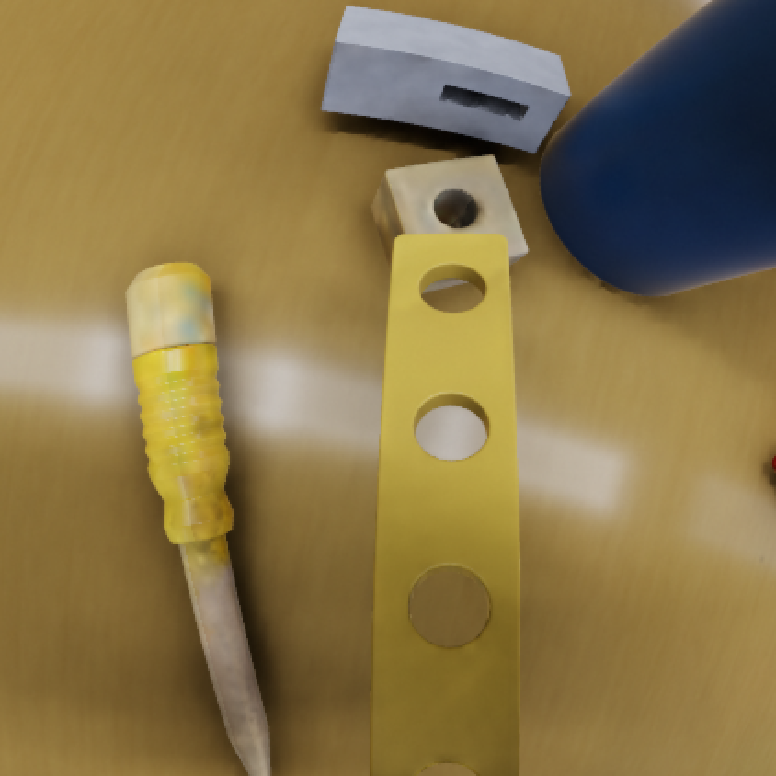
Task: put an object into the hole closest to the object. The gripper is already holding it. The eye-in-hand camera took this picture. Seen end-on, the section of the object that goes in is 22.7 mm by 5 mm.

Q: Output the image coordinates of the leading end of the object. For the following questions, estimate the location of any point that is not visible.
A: x=451, y=239

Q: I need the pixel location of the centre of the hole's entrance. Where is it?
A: x=484, y=102

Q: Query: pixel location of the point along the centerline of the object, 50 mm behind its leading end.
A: x=447, y=455

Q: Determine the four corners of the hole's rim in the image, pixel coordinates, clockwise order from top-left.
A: x=445, y=84, x=529, y=106, x=521, y=121, x=438, y=100

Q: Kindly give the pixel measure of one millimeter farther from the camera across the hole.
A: 2.8

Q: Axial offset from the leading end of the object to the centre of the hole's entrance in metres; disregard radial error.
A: 0.0611 m

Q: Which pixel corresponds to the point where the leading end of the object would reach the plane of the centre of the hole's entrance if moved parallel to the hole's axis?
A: x=450, y=91

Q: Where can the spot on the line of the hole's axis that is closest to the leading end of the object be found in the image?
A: x=495, y=251

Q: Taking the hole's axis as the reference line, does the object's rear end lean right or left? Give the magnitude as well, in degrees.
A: left, 1 degree

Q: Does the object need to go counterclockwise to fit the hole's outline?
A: No

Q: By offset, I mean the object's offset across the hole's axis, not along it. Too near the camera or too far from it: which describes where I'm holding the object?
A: Too near the camera.

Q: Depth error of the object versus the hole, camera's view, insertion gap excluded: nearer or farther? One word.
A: nearer

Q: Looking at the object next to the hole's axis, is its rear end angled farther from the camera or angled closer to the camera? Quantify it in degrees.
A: closer, 1 degree

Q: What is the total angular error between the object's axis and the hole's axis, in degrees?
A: 1 degree
